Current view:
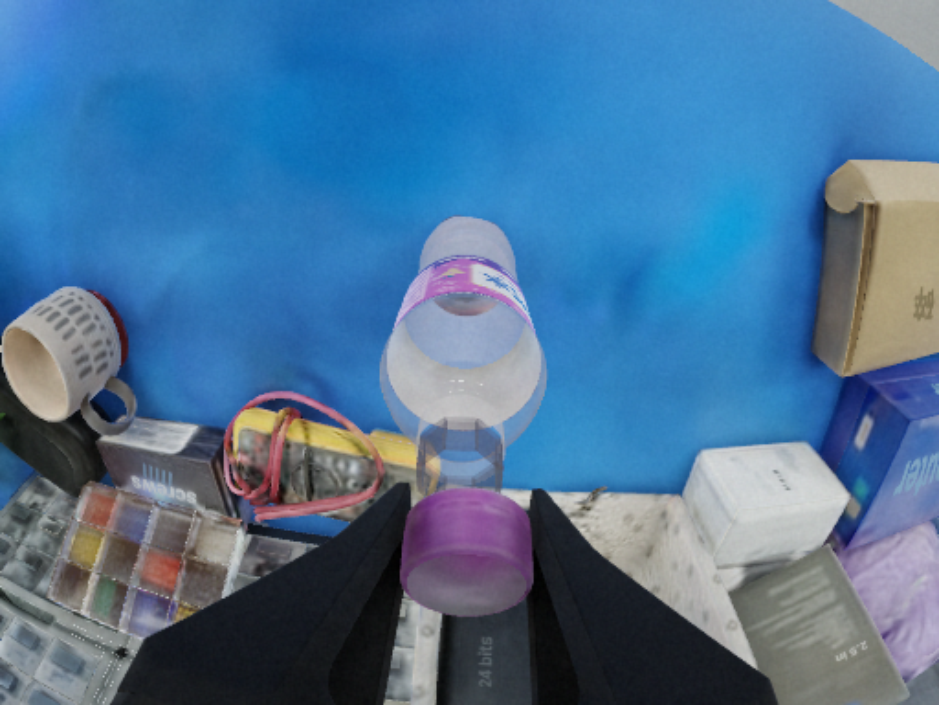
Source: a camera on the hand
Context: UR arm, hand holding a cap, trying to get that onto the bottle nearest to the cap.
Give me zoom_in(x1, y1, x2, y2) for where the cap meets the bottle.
zoom_in(340, 370, 580, 610)
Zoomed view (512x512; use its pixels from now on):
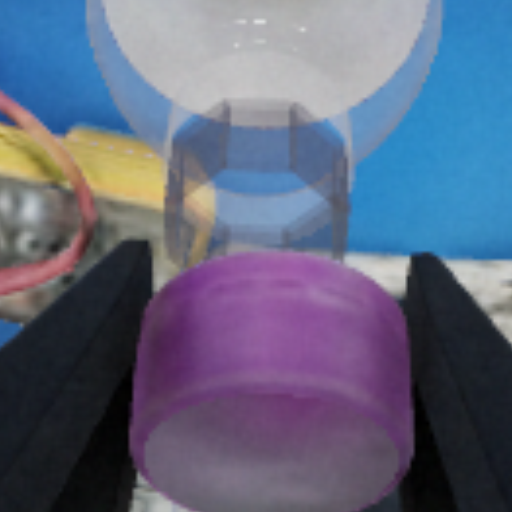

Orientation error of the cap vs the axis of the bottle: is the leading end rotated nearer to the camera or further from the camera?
nearer

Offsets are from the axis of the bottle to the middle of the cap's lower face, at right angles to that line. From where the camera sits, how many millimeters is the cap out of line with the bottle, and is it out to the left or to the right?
2.4 mm, to the right

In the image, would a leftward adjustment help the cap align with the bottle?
Yes
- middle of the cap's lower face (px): [273, 339]
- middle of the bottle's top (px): [256, 234]
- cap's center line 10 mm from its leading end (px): [272, 411]
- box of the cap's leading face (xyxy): [141, 248, 407, 414]
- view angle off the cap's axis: 51 deg
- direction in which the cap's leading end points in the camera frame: [0.02, -0.50, 0.87]
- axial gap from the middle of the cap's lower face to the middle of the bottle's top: 17.5 mm
